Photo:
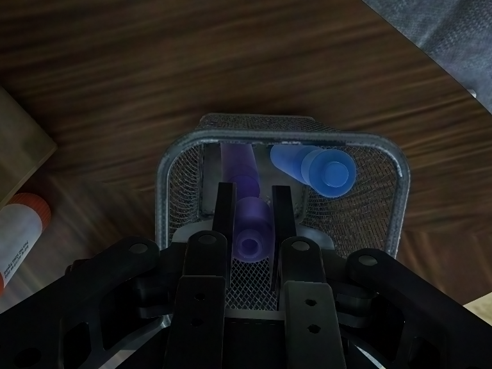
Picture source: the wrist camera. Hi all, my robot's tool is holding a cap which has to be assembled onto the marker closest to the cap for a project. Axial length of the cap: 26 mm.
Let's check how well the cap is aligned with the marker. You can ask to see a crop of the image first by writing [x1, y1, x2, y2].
[190, 170, 300, 280]
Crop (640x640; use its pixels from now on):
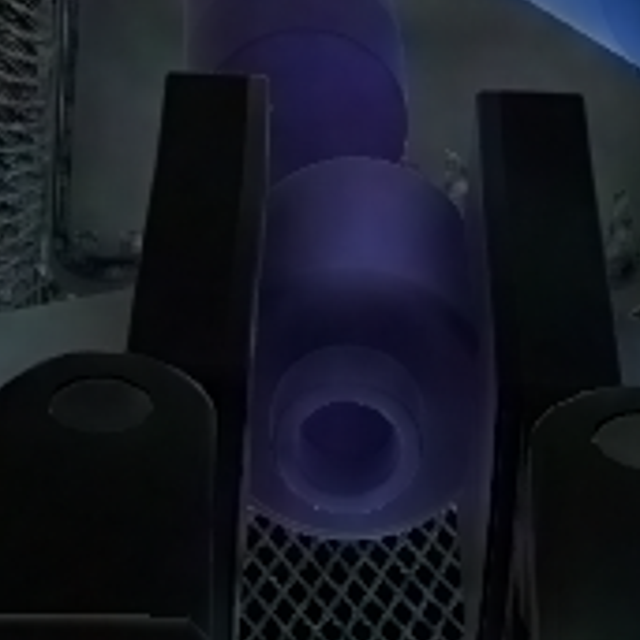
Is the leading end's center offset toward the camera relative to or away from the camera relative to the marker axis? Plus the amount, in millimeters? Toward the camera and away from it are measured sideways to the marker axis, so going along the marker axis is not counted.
away, 1.9 mm
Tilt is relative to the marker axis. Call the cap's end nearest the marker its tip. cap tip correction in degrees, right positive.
-6
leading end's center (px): (356, 262)
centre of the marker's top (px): (301, 130)
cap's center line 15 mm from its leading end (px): (353, 363)
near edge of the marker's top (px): (281, 30)
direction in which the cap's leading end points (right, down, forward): [0.02, -0.36, 0.93]
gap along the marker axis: 20.4 mm
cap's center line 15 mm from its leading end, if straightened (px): (377, 359)
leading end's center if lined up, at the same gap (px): (323, 241)
